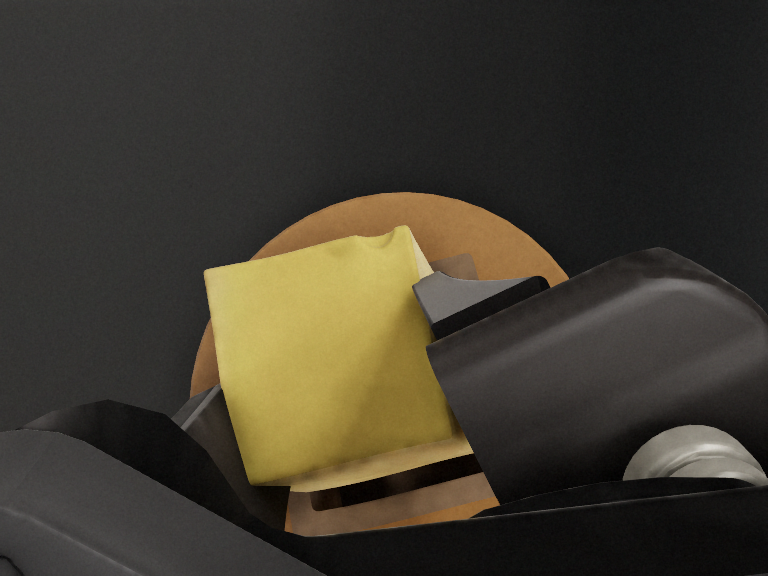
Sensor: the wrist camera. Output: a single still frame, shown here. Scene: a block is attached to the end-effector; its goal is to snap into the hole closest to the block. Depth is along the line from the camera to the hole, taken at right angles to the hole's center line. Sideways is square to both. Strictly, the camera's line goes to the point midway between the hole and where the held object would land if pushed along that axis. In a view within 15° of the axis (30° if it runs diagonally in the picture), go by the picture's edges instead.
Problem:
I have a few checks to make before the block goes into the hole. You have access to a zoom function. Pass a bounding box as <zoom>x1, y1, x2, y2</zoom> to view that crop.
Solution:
<zoom>190, 196, 570, 576</zoom>
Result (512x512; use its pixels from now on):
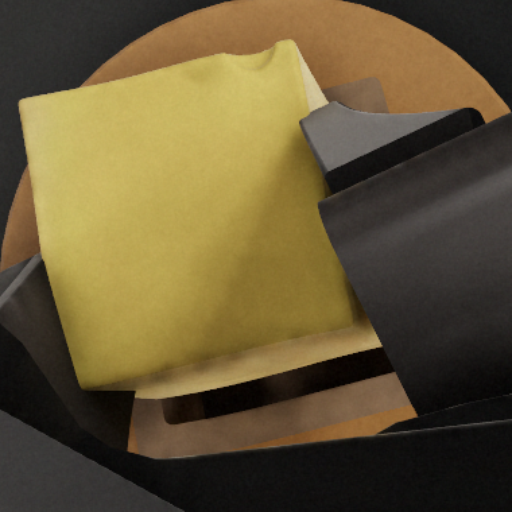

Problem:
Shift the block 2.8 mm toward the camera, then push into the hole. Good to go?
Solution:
Yes. It's already straight, so go ahead.

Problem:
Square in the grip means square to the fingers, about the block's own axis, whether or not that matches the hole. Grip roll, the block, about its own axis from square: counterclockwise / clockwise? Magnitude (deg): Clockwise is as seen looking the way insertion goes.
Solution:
clockwise, 11°

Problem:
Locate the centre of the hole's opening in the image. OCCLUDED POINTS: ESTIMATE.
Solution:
(263, 265)

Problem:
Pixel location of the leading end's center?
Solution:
(247, 252)

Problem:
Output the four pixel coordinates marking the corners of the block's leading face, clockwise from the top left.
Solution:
(114, 167), (335, 107), (394, 347), (155, 403)

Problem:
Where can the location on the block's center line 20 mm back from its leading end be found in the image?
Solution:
(209, 230)

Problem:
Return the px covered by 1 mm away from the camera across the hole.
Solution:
6.9

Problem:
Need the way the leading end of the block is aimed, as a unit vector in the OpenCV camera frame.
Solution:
[0.22, 0.25, 0.94]

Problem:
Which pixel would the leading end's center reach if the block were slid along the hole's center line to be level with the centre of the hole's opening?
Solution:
(248, 253)

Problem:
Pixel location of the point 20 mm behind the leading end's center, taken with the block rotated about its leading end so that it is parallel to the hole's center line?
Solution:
(208, 230)
